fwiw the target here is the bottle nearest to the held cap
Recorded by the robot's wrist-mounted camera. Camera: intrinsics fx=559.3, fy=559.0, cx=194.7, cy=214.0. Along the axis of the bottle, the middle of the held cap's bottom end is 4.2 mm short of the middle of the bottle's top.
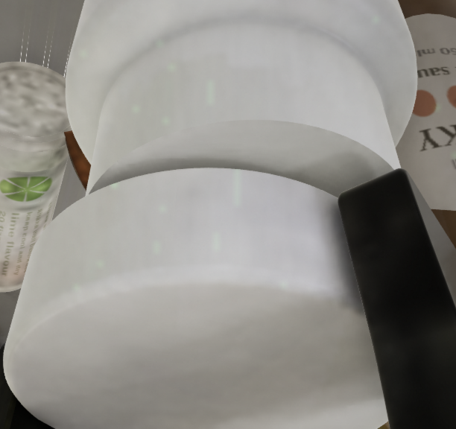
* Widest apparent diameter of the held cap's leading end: 368 px
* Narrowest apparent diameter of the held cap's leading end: 215 px
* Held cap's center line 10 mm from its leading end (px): (209, 368)
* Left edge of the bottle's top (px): (83, 244)
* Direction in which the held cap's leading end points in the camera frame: [0.02, -0.73, 0.68]
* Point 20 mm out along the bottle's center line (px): (250, 398)
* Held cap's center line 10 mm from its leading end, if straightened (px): (210, 371)
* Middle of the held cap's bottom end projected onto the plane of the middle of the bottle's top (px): (210, 271)
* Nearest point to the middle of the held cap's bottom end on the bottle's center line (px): (244, 270)
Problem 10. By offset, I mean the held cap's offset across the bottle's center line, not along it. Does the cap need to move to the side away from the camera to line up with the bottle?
No
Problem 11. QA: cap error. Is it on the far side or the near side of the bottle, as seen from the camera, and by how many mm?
Far side, 6.6 mm
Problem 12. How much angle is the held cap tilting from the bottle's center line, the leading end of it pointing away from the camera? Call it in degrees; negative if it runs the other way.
+4
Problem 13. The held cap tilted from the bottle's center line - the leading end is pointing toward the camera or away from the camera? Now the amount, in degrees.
4° away
